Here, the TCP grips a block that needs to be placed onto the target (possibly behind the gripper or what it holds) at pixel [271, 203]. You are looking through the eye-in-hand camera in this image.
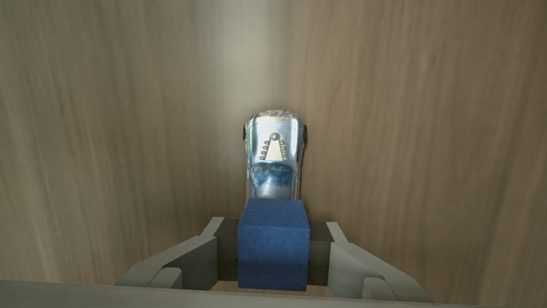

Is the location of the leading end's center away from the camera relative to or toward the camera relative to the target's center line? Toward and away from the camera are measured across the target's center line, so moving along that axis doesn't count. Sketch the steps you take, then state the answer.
Leading end at (274, 223), target at (271, 203)
Gap along the axis ≈ 8.5 mm
Pushed straight on, it lands at (275, 214)
Its miss has a component of 10.8 px away from the camera
Scale that way ≈ 1.79 px/mm
Offset = 10.8 / 1.79 = 6.0 mm
Final answer: Away
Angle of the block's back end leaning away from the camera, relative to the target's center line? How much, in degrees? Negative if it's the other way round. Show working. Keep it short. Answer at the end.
Leading end at (274, 223)
20 mm back along its center line: (273, 250)
If it were straight, that would be at (272, 252)
The difference has a component of 1.5 px toward the camera
At about 2.34 px/mm, that's 1.5 / 2.34 = 0.6 mm
Its back end leans asin(0.6 / 20) = 2° that way, so its leading end points away from the camera
Final answer: -2
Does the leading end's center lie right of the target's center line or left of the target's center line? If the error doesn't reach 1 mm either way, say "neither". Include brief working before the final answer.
Leading end at (274, 223), target at (271, 203)
Gap along the axis ≈ 8.5 mm
Pushed straight on, it lands at (275, 214)
Its miss has a component of 4.4 px right
Scale that way ≈ 1.94 px/mm
Offset = 4.4 / 1.94 = 2.3 mm
Final answer: Right
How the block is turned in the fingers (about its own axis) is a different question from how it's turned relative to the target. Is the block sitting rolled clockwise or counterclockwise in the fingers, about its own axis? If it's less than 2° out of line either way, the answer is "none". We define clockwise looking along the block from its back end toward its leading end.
none
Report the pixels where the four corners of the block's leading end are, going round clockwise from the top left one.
(248, 197), (302, 199), (299, 248), (248, 245)
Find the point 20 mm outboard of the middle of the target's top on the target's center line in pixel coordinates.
(269, 224)
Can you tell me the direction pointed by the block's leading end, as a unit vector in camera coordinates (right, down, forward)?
[0.03, -0.17, 0.98]
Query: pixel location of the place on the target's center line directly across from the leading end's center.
(270, 211)
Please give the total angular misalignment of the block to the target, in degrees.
2°
